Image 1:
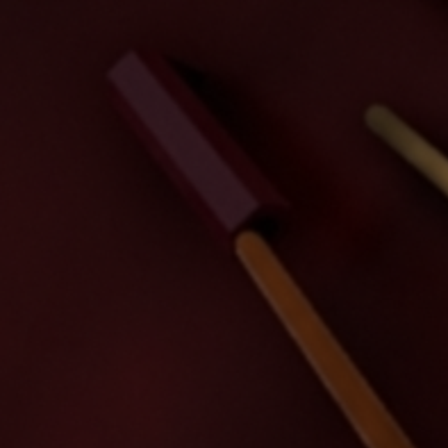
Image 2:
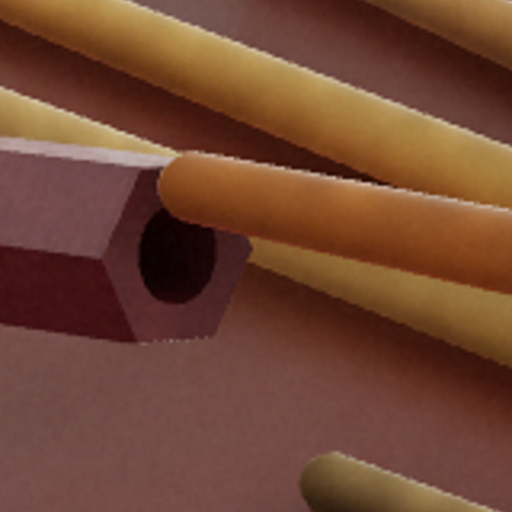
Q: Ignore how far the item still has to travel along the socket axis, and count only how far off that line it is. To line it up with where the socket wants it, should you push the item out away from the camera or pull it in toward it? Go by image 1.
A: Push out

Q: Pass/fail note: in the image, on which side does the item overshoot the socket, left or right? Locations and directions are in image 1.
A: Left

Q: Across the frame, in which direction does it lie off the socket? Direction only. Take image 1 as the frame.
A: left

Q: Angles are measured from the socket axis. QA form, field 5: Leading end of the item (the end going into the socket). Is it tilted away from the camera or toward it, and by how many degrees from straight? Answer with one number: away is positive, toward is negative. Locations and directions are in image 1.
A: -3°

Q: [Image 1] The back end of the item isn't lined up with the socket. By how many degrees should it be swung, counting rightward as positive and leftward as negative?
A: +3°
